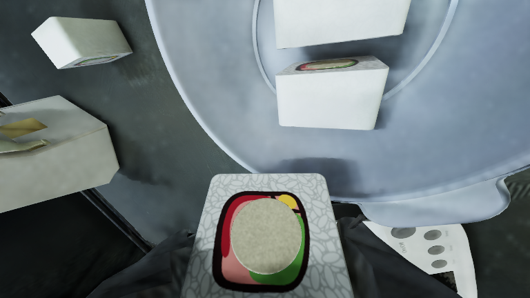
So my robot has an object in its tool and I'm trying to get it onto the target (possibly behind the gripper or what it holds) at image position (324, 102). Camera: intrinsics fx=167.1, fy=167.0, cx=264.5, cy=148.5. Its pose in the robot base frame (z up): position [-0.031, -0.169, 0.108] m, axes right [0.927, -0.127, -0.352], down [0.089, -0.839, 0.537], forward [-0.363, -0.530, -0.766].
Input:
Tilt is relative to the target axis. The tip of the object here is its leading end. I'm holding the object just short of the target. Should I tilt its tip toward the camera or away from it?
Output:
Away from the camera.

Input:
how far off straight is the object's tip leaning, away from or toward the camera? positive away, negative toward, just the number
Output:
-6°

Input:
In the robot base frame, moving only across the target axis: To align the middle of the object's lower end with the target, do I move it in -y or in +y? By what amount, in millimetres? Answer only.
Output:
+y, 12 mm

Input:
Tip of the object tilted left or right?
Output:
Left

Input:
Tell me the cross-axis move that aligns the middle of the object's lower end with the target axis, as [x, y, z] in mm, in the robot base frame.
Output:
[20.3, 11.8, 0.0]

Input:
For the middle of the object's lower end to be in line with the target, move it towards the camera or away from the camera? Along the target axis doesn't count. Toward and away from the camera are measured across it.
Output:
Towards

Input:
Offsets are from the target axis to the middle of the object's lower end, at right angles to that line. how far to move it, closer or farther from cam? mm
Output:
closer, 20 mm

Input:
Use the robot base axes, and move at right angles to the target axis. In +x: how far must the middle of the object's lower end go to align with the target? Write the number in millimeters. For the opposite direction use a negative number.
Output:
20

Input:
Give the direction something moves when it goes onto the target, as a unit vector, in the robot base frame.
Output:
[0.00, 0.00, -1.00]

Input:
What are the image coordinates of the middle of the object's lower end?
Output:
(267,140)

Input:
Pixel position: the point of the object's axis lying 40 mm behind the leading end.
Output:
(263,255)

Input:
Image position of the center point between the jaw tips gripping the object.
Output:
(268,228)

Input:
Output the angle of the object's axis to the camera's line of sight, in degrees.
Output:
45 degrees

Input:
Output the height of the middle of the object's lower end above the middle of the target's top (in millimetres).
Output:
11 mm

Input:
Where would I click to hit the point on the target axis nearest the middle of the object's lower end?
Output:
(321,113)

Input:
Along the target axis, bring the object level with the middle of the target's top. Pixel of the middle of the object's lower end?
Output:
(275,128)

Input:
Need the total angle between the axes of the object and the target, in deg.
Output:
22 degrees
